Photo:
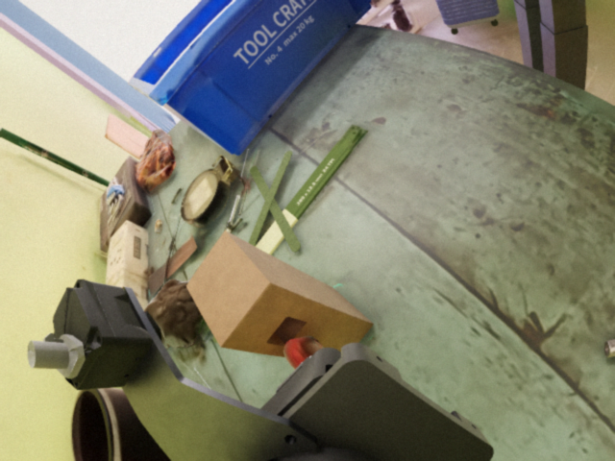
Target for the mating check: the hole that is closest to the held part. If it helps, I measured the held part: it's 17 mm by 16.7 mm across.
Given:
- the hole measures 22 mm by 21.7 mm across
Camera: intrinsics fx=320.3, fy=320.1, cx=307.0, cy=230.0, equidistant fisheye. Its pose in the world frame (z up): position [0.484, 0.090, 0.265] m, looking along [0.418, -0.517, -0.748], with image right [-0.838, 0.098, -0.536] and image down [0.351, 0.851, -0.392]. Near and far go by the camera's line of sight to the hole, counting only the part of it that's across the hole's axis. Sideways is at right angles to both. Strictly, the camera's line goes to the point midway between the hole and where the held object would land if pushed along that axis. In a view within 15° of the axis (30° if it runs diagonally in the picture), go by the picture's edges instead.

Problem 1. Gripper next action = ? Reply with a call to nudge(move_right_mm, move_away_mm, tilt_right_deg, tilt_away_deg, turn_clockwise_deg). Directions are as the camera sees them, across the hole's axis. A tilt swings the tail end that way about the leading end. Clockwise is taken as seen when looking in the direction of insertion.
nudge(0.4, -6.5, -1, -9, 12)
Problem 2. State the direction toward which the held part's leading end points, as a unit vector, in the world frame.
[0.56, -0.81, 0.15]
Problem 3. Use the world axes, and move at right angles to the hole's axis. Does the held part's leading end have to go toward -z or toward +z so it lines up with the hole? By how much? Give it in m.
0.0059 m +z
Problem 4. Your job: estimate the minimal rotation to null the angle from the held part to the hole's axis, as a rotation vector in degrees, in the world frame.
[7, 5, 2]
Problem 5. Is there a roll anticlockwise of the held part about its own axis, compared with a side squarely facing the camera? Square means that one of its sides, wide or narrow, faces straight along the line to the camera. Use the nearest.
yes
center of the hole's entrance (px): [286, 332]
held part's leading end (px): [293, 341]
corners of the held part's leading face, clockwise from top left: [289, 337], [305, 334], [297, 344], [281, 348]
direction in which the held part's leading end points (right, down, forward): [-0.63, -0.55, 0.55]
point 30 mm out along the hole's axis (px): [315, 365]
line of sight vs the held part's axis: 69°
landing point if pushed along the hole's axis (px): [289, 336]
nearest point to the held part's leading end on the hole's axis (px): [290, 337]
